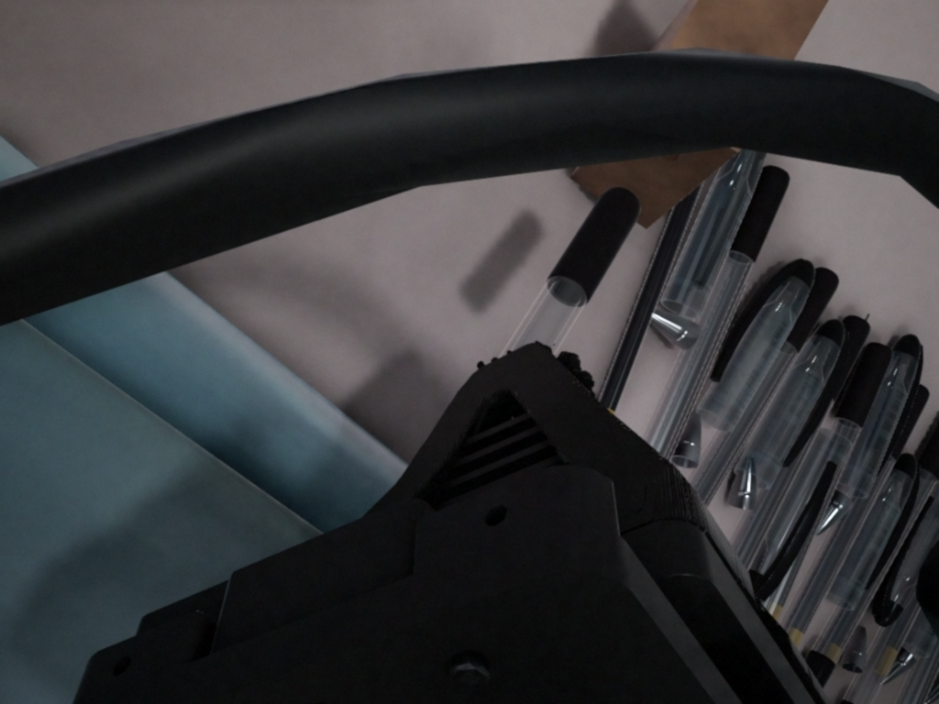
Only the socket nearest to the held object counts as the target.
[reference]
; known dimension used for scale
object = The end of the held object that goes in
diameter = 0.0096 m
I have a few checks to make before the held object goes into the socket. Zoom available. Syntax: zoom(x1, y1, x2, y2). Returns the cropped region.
zoom(450, 70, 710, 330)
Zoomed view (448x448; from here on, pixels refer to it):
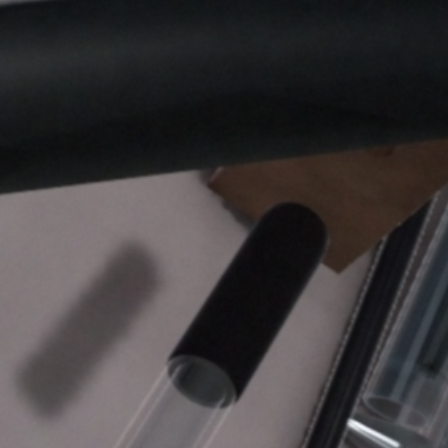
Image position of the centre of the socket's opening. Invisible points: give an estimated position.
[360, 130]
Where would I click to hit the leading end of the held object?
[298, 225]
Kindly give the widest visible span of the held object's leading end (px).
72 px
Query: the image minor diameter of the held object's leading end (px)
48 px
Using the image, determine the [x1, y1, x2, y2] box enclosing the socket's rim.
[324, 104, 396, 156]
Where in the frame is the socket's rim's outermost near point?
[370, 113]
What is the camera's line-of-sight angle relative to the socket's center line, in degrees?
61°
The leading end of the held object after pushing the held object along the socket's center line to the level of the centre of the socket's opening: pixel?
[358, 128]
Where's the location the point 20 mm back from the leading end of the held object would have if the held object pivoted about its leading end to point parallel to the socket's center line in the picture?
[220, 353]
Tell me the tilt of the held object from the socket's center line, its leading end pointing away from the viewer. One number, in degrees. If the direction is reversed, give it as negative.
16
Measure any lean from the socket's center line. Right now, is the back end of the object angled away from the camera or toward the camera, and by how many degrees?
Toward the camera, 16 degrees
